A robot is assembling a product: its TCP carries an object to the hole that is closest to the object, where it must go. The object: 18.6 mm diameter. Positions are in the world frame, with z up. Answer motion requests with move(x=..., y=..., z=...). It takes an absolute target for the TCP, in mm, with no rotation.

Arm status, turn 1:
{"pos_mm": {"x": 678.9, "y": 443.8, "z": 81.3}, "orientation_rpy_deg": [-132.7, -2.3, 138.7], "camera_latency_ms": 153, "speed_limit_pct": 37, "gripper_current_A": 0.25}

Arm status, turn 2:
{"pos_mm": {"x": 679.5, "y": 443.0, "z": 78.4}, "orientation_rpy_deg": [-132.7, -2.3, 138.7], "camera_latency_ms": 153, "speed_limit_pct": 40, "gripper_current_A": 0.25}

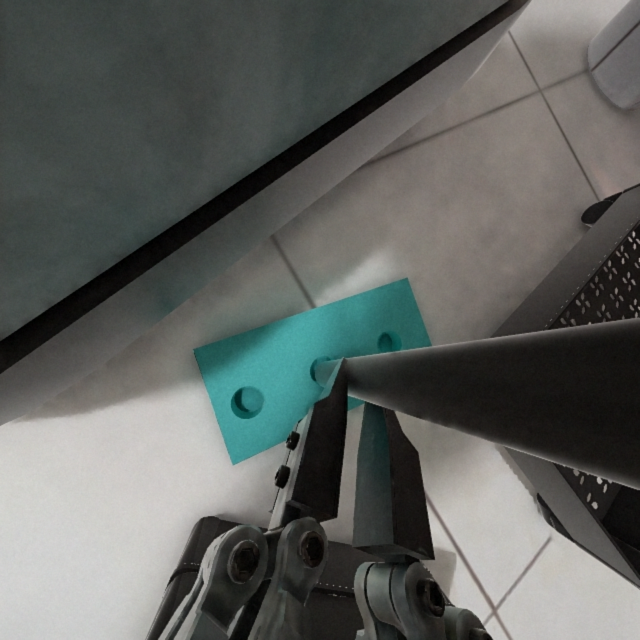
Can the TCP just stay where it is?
move(x=679.5, y=443.0, z=78.4)

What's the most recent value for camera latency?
153 ms
